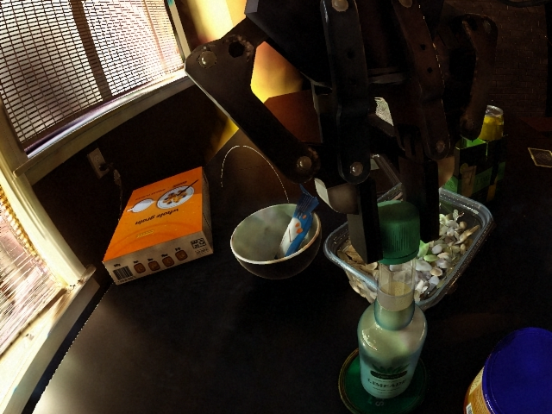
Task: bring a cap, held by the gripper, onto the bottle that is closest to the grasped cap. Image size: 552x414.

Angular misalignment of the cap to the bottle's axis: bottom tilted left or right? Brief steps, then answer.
Bottom at (394, 249)
20 mm back along its center line: (392, 212)
If it were straight, that would be at (394, 216)
The difference has a component of 2.2 px left
At about 2.18 px/mm, that's 2.2 / 2.18 = 1.0 mm
Its back end leans asin(1.0 / 20) = 3° that way, so its bottom points right
=> right
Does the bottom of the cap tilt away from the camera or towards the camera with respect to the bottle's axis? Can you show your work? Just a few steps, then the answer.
If it were straight, the cap would be seen about 46° from end-on
It's seen about 56° from end-on
Its back end leans 56 - 46 = 10° away from the camera, so its bottom points towards the camera
=> towards
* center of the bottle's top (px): (397, 259)
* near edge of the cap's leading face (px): (393, 265)
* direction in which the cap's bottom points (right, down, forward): [0.24, 0.90, 0.37]
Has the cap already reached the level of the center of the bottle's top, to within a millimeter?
no
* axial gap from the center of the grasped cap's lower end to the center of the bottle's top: 7.4 mm
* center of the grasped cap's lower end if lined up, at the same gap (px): (397, 248)
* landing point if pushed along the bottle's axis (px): (394, 260)
